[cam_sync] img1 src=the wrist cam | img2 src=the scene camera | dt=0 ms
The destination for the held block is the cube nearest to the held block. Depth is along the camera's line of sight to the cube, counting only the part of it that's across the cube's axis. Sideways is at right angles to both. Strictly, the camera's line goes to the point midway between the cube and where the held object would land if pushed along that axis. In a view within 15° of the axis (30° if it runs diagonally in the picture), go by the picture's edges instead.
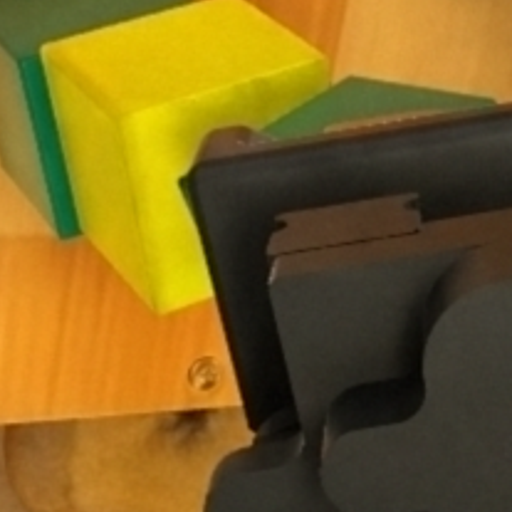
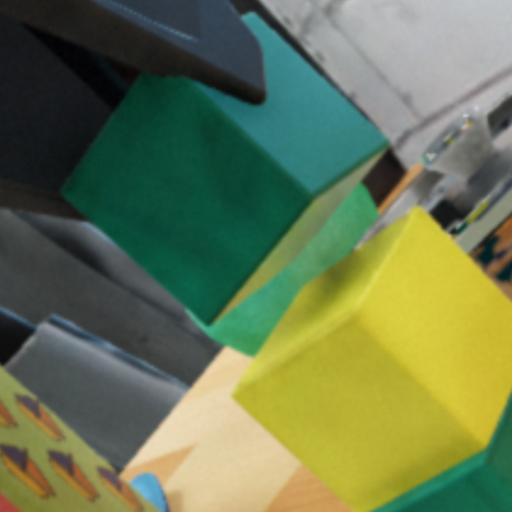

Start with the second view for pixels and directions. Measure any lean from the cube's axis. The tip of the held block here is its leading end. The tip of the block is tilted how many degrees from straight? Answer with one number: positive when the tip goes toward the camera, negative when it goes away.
+15°

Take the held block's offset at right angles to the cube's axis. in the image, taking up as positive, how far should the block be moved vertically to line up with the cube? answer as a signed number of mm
-5 mm
